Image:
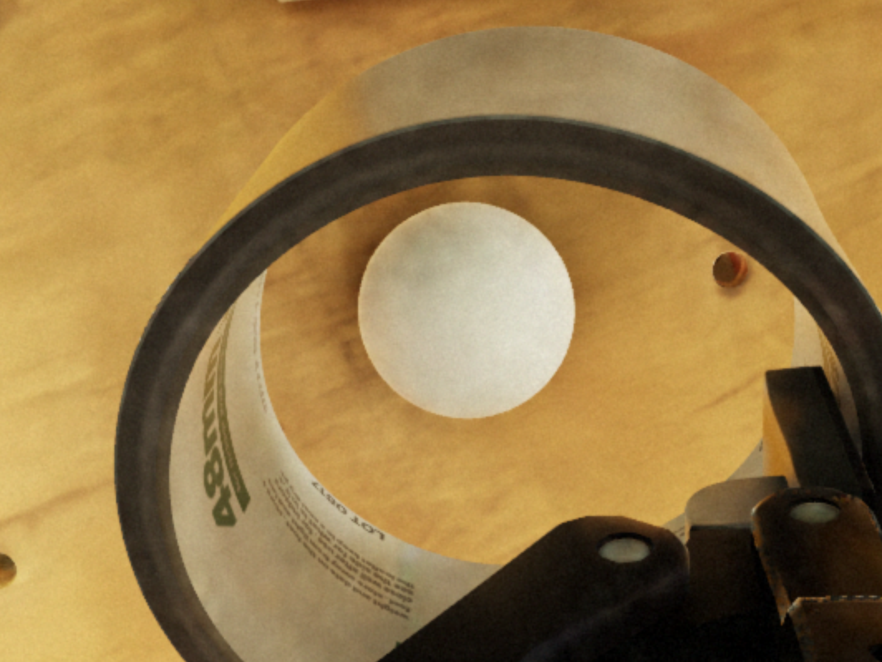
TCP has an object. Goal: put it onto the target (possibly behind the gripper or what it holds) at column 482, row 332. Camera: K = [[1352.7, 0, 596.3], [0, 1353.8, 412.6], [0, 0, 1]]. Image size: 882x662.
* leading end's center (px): [523, 337]
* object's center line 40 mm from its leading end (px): [510, 467]
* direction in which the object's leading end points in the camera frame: [-0.01, -0.44, 0.90]
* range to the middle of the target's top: 23.4 cm
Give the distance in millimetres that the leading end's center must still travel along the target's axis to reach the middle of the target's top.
Can't tell exactly from nearly end-on: probably 15 to 40 mm. A look from the side would help.
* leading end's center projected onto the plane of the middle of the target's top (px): [487, 293]
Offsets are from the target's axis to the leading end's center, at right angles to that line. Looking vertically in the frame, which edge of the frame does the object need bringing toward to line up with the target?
The bottom edge
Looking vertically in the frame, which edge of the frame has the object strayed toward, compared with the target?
The top edge
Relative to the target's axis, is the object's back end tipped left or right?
left
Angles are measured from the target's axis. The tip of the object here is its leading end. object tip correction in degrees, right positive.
-12.2
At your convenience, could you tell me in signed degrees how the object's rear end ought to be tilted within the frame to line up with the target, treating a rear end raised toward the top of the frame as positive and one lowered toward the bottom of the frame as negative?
+10.5°
